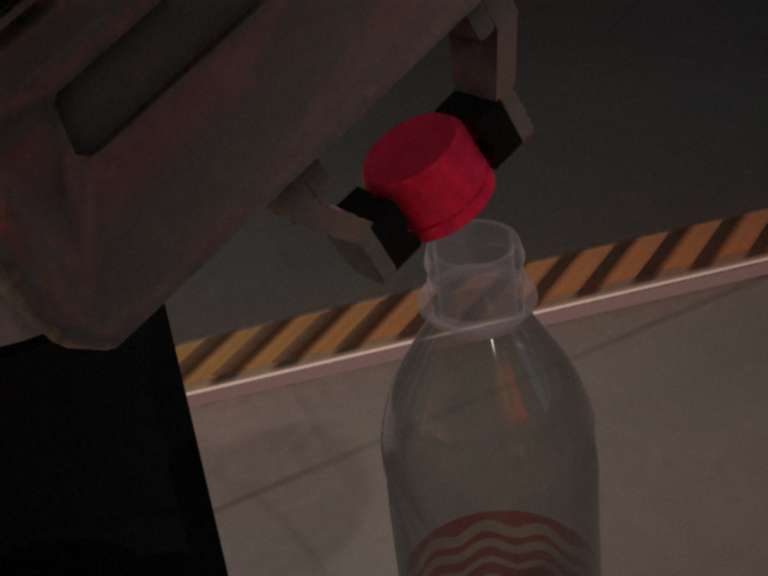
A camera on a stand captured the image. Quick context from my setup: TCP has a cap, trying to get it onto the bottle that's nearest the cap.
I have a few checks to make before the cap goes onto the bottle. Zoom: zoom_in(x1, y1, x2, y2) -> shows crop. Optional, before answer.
zoom_in(320, 70, 600, 350)
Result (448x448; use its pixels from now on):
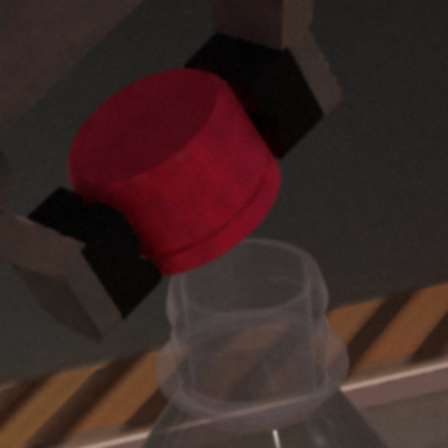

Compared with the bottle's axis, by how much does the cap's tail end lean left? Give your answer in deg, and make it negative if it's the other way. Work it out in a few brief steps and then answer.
Bottom at (196, 210)
10 mm back along its center line: (168, 166)
If it were straight, that would be at (191, 157)
The difference has a component of 23.2 px left
At about 6.11 px/mm, that's 23.2 / 6.11 = 3.8 mm
Its tail end leans asin(3.8 / 10) = 22° that way, so its bottom points right
Answer: +22

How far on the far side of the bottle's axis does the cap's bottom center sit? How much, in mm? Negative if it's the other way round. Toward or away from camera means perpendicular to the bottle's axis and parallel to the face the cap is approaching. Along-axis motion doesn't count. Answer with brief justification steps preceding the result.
Bottom at (196, 210), bottle at (244, 277)
Gap along the axis ≈ 11.3 mm
Pushed straight on, it lands at (201, 267)
Its miss has a component of 13.6 px farther from the camera
Scale that way ≈ 3.15 px/mm
Offset = 13.6 / 3.15 = 4.3 mm
Answer: +4.3

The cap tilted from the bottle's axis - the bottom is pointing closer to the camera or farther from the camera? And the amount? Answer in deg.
6 deg farther

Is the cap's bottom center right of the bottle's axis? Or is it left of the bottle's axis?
left

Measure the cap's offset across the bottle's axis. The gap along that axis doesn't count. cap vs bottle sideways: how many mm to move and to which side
7.1 mm, right
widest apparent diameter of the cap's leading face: 186 px
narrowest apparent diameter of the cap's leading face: 100 px
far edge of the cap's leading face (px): (189, 158)
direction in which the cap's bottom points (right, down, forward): [0.47, 0.68, 0.56]
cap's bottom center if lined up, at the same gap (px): (239, 219)
